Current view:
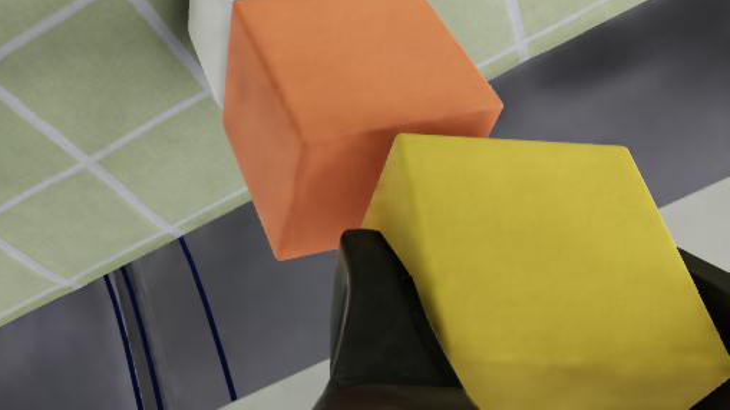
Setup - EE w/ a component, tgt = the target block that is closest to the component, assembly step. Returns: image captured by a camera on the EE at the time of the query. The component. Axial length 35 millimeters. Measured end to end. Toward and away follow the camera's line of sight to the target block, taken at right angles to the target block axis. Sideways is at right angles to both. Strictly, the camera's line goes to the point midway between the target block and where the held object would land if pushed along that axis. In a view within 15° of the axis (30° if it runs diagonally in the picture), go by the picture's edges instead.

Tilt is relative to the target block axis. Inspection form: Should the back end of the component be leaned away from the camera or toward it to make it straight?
The back end should be leaned 10° away from the camera.
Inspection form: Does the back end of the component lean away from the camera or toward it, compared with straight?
The back end leans 10° toward the camera.
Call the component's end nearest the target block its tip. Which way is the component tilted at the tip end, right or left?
Right
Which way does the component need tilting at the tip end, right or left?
Left
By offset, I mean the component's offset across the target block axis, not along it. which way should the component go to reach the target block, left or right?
left
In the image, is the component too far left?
No
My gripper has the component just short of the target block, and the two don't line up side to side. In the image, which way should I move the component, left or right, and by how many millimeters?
Left, 11.7 mm
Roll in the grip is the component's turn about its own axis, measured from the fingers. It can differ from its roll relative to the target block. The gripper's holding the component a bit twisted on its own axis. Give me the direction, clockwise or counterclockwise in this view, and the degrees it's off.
Clockwise, 3°
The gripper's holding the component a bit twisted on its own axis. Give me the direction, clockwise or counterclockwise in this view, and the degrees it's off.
Clockwise, 3°
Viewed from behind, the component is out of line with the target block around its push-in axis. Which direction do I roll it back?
Counterclockwise
